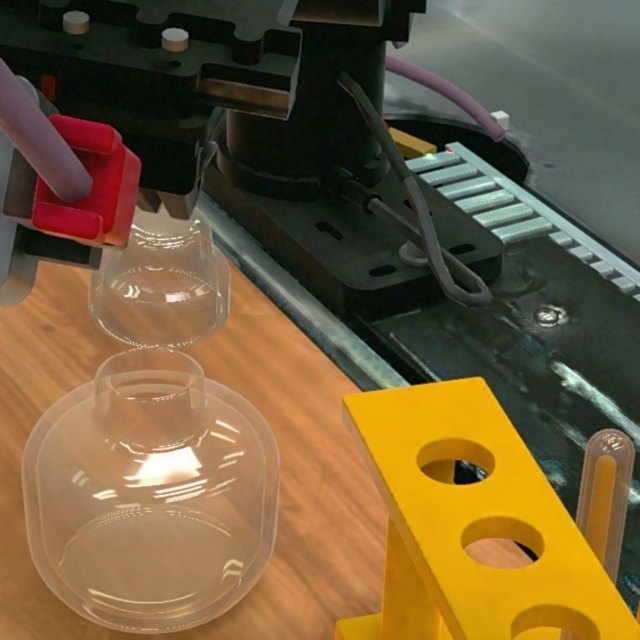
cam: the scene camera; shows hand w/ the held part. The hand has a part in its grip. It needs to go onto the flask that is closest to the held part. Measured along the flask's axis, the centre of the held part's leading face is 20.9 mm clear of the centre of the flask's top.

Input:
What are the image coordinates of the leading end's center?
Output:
(158, 308)
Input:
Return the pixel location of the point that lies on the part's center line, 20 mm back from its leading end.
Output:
(161, 249)
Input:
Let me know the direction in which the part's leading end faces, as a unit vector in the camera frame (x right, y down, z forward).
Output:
[-0.09, 0.79, 0.61]
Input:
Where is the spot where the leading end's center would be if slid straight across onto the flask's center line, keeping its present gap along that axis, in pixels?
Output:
(148, 309)
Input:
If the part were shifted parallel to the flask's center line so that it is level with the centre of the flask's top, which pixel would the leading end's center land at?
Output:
(159, 371)
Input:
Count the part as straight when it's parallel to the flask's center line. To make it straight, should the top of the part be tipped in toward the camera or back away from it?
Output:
It should be tipped 5.9 degrees back away from the camera.
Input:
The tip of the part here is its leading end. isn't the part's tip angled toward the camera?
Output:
no
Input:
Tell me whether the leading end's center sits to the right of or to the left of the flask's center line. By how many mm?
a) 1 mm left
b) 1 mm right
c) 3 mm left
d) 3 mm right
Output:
d
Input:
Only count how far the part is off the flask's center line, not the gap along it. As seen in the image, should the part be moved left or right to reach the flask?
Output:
Left
